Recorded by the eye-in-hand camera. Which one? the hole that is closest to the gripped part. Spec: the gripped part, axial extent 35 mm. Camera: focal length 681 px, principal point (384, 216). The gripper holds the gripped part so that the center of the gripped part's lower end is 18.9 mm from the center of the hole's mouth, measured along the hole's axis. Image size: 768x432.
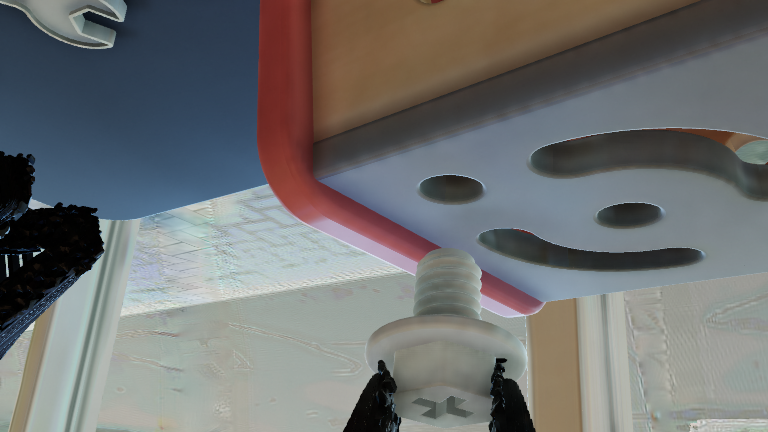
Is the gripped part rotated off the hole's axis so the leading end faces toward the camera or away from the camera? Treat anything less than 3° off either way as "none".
Away
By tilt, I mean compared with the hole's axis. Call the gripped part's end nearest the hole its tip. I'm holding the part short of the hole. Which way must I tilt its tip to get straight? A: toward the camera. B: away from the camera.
A
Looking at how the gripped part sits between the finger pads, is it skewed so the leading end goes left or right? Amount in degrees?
Right, 0.1°
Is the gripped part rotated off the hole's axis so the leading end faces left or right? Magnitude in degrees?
Right, 0.8°
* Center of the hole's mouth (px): (451, 189)
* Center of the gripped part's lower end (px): (447, 263)
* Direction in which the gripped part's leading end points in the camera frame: [0.09, -0.79, 0.60]
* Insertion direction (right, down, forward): [0.06, -0.92, 0.38]
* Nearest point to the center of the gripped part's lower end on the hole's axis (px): (449, 263)
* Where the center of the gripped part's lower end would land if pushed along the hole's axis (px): (449, 189)
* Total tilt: 15.0°
